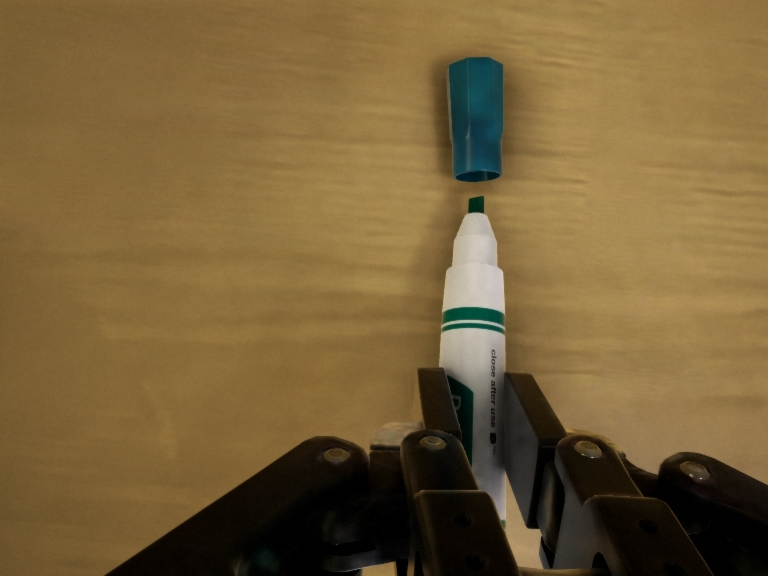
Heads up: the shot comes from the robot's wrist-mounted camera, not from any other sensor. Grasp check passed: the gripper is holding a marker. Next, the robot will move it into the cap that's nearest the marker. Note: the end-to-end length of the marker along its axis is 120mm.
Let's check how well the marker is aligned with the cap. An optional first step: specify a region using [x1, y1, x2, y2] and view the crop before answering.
[390, 150, 520, 280]
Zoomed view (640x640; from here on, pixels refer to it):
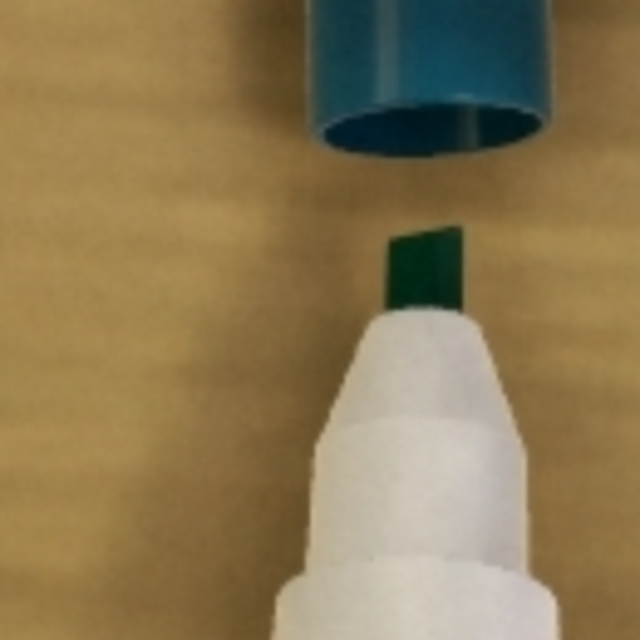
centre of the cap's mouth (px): [431, 130]
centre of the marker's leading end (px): [432, 218]
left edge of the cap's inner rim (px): [322, 136]
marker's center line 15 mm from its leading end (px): [426, 454]
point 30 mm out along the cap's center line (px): [447, 629]
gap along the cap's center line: 6 mm
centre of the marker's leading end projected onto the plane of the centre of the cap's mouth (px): [429, 120]
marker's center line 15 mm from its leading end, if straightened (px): [440, 470]
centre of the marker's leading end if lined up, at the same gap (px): [434, 227]

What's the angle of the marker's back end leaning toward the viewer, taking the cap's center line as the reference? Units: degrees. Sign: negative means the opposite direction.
14

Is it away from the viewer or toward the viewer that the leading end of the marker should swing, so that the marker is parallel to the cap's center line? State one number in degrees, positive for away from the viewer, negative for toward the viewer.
-14

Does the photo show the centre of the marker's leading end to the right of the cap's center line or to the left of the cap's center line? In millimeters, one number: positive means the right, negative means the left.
0

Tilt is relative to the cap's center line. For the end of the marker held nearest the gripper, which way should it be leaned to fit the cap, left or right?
right

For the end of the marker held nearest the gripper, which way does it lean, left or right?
left

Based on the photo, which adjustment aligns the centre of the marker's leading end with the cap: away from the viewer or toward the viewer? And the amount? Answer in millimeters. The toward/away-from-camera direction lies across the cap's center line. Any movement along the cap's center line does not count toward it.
away, 3 mm
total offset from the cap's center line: 3 mm
